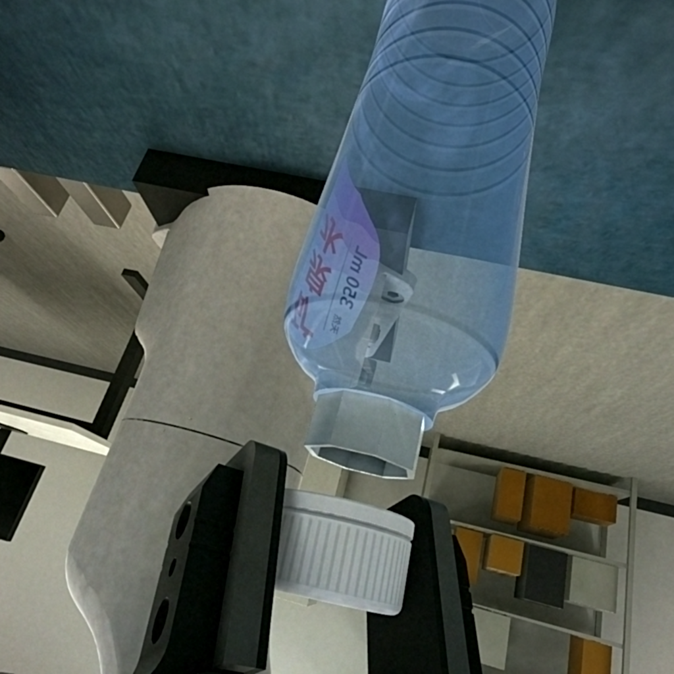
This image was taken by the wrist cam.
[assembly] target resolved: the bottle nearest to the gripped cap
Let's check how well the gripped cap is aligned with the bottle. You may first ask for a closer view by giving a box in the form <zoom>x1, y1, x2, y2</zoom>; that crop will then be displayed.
<zoom>210, 340, 540, 670</zoom>
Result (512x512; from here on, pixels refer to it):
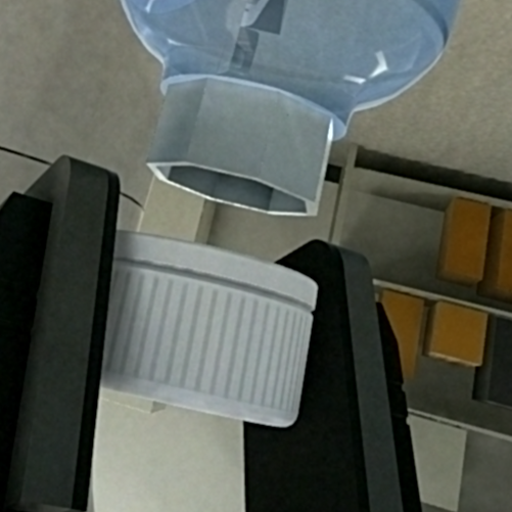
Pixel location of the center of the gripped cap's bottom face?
[193, 260]
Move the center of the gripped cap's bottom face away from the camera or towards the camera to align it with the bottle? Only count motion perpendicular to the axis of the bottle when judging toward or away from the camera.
Away
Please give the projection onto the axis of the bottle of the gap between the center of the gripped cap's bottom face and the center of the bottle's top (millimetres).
13 mm
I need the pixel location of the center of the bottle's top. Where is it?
[232, 190]
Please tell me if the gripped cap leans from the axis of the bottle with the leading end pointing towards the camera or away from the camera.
Away
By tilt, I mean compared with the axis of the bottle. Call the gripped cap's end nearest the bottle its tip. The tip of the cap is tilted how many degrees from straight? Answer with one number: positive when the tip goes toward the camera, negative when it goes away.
-2°
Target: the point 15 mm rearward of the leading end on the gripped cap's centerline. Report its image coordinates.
[169, 382]
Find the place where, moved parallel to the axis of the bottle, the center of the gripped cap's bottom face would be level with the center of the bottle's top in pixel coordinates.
[216, 167]
